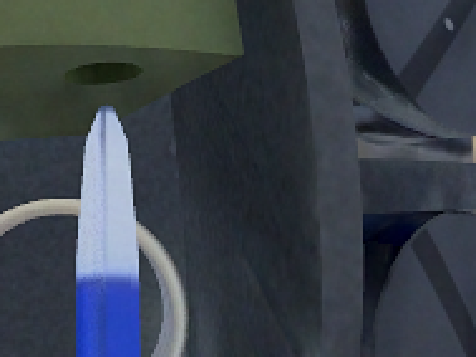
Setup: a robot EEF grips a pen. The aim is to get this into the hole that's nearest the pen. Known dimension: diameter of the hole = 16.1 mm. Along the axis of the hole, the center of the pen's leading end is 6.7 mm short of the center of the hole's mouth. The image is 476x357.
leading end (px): [106, 108]
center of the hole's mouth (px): [102, 74]
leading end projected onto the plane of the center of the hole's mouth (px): [103, 77]
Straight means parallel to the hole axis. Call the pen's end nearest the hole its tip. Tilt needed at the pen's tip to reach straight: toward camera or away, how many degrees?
Toward, 17°
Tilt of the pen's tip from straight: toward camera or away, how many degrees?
Away, 17°
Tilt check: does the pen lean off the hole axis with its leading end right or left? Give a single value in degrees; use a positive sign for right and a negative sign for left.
+4
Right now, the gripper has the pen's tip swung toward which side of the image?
Right
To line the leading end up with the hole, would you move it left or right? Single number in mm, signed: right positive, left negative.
-0.1
